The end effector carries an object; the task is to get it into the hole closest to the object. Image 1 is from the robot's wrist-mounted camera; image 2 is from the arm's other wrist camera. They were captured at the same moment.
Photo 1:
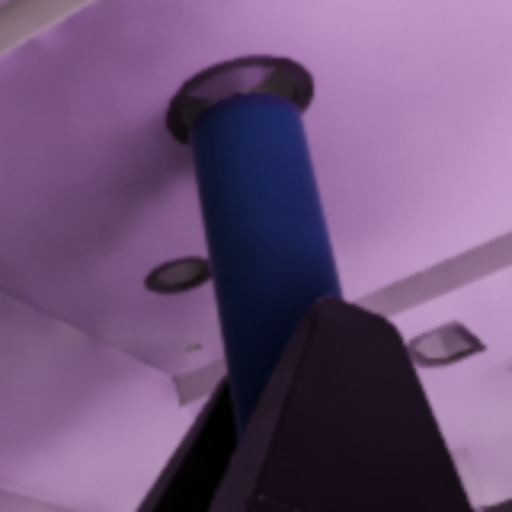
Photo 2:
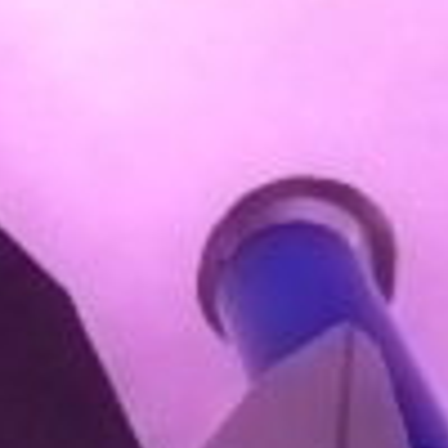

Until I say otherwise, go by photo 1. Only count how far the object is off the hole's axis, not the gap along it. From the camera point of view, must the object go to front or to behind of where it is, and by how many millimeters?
To behind, 1.8 mm

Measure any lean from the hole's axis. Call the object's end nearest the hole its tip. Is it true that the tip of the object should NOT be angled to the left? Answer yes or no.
no
